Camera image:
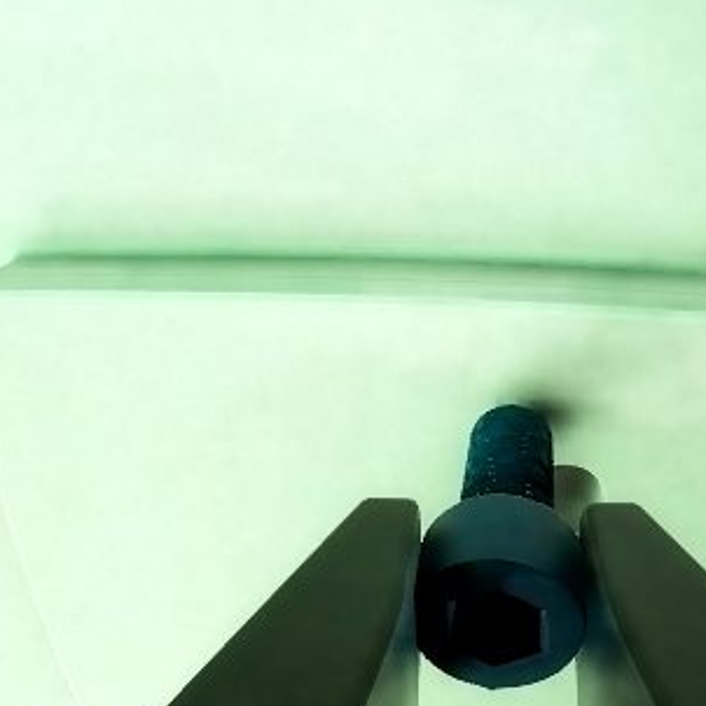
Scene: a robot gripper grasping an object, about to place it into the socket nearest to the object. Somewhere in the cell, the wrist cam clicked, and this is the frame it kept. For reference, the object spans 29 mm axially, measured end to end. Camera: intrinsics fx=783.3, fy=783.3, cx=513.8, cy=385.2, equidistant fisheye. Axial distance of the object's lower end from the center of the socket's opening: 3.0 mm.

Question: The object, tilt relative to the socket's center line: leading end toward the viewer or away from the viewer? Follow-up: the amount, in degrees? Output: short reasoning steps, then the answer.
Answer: Leading end at (511, 438)
20 mm back along its center line: (500, 560)
If it were straight, that would be at (503, 560)
The difference has a component of 0.7 px away from the viewer
At about 9.92 px/mm, that's 0.7 / 9.92 = 0.1 mm
Its back end leans asin(0.1 / 20) = 0° that way
Answer: 0 degrees
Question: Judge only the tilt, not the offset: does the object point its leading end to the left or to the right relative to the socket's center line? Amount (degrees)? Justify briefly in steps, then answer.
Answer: Leading end at (511, 438)
20 mm back along its center line: (500, 560)
If it were straight, that would be at (503, 560)
The difference has a component of 3.9 px to the left
At about 12.64 px/mm, that's 3.9 / 12.64 = 0.3 mm
Its back end leans asin(0.3 / 20) = 1° that way, so its leading end points to the right
Answer: 1 degree right
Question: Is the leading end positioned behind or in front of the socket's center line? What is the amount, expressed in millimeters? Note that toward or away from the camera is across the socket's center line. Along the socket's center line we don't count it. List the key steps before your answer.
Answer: Leading end at (511, 438), socket at (563, 501)
Gap along the axis ≈ 3.0 mm
Pushed straight in, it lands at (512, 424)
Its miss has a component of 76.9 px toward the viewer
Scale that way ≈ 8.0 px/mm
Offset = 76.9 / 8.0 = 9.6 mm
Answer: 9.6 mm in front
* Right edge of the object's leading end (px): (553, 438)
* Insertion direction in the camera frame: [0.03, -0.42, 0.91]
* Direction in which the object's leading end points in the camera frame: [0.04, -0.43, 0.90]
